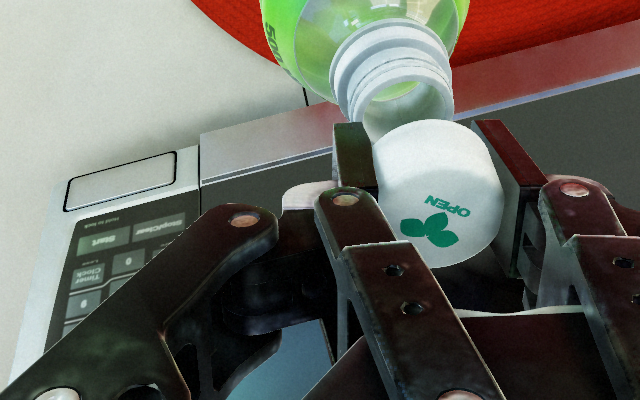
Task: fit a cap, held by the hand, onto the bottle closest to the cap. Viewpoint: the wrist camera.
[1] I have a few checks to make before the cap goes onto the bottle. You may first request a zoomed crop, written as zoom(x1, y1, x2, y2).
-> zoom(320, 60, 560, 300)
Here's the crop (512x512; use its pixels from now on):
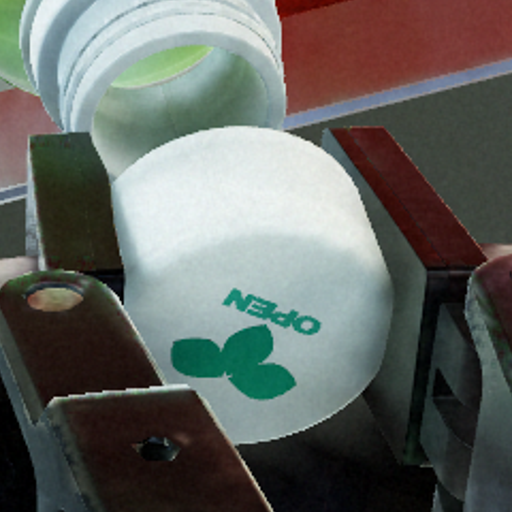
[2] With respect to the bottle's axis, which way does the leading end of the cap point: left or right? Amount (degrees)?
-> 3° right
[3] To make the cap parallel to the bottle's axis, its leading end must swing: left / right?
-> Left
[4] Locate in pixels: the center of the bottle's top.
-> (181, 122)
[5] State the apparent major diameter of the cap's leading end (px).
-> 281
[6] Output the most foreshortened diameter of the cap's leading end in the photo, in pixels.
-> 217
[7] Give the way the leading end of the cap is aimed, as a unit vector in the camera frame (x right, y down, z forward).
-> [-0.05, -0.63, 0.77]
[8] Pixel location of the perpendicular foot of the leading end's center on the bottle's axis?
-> (221, 239)
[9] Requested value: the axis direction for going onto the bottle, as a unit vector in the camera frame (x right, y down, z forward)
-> [-0.12, -0.68, 0.72]
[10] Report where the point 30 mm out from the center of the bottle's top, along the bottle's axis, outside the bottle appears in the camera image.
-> (241, 296)
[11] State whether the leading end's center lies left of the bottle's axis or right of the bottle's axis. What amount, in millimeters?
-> 0 mm
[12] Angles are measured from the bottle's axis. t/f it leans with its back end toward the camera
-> true
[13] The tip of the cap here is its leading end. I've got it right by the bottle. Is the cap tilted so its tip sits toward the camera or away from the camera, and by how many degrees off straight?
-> Tip away from the camera, 5°
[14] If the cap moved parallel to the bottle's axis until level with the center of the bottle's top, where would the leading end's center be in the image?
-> (181, 121)
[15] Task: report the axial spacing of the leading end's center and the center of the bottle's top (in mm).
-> 21
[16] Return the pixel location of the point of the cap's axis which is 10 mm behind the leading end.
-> (238, 297)
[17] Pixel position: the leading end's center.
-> (222, 238)
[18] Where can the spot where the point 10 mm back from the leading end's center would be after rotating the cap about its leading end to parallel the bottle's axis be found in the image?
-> (244, 302)
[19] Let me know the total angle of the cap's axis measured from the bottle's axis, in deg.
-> 6
